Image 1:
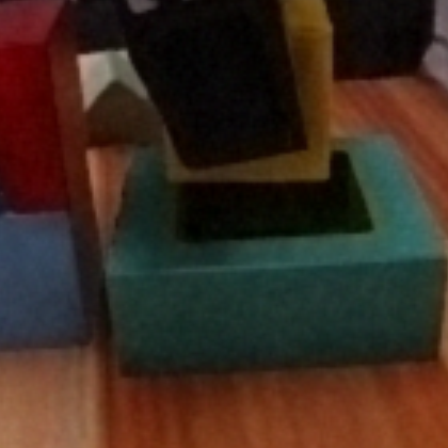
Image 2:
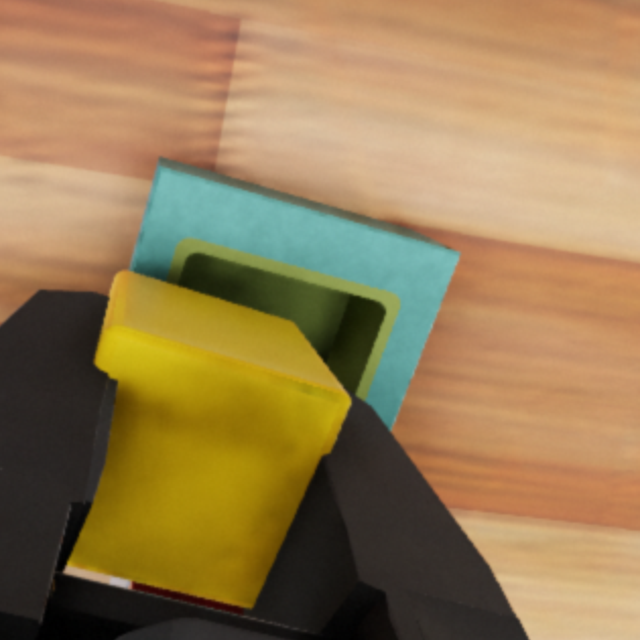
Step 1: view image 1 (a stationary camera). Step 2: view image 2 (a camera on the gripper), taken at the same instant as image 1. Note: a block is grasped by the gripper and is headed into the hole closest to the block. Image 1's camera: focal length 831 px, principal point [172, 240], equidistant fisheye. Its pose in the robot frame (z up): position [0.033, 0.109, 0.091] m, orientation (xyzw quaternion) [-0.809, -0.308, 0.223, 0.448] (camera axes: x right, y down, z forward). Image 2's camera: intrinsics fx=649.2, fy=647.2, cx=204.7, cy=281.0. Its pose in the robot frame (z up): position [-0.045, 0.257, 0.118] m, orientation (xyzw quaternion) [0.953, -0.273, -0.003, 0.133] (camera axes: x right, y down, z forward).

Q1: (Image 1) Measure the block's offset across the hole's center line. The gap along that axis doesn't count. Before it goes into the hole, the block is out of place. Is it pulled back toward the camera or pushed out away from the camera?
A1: Pushed out
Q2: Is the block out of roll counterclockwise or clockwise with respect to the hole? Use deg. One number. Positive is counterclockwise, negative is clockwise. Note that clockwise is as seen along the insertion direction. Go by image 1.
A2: -3
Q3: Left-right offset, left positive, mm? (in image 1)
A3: 3.5 mm
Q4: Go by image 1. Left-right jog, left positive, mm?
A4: -3.5 mm
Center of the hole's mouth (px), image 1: [269, 192]
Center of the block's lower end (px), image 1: [248, 150]
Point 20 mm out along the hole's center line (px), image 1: [265, 89]
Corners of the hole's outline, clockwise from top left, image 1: [180, 159], [347, 150], [375, 232], [173, 243]
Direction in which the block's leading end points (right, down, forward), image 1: [0.06, 0.86, 0.51]
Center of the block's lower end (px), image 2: [179, 381]
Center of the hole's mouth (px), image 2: [258, 375]
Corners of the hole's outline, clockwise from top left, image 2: [188, 249], [389, 304], [321, 486], [131, 443]
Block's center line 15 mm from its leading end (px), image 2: [185, 424]
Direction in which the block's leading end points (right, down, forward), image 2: [-0.09, -0.23, 0.97]
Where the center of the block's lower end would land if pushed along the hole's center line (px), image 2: [179, 374]
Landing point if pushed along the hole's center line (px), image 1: [249, 164]
